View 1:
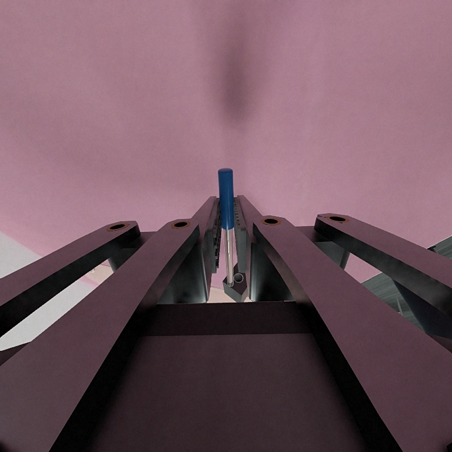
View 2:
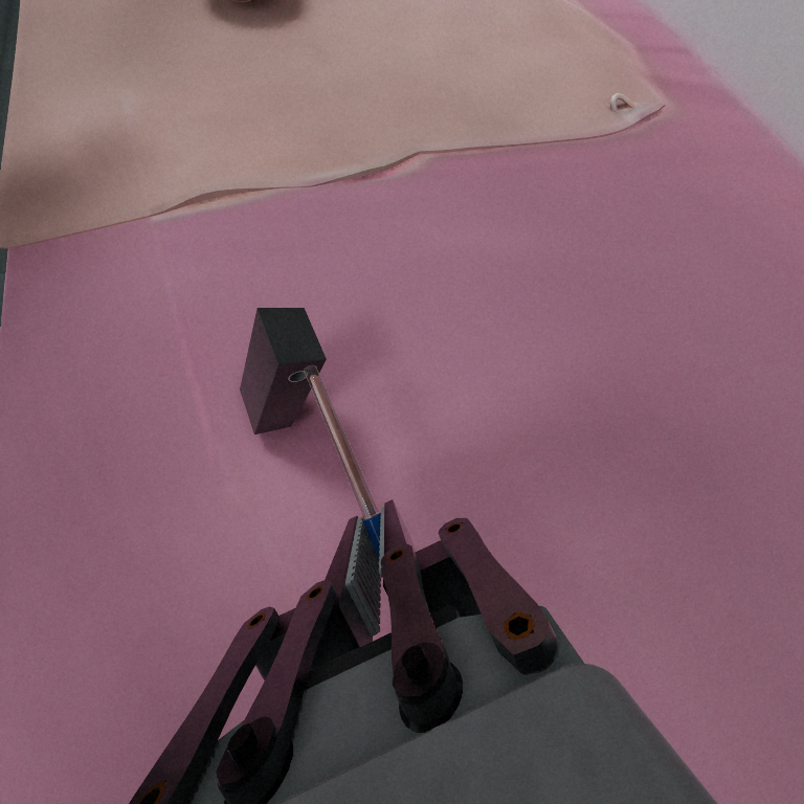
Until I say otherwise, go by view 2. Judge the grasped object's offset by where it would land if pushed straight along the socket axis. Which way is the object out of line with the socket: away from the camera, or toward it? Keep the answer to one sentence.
It is out of line toward the camera.

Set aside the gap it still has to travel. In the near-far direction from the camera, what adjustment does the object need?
Move it farther from the camera.

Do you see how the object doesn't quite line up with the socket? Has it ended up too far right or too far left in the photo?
It's ended up too far right.

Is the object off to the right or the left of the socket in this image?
The right

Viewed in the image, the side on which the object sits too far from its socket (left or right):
Right

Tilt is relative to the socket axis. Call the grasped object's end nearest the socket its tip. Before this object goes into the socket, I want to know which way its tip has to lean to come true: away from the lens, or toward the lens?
Away from the lens
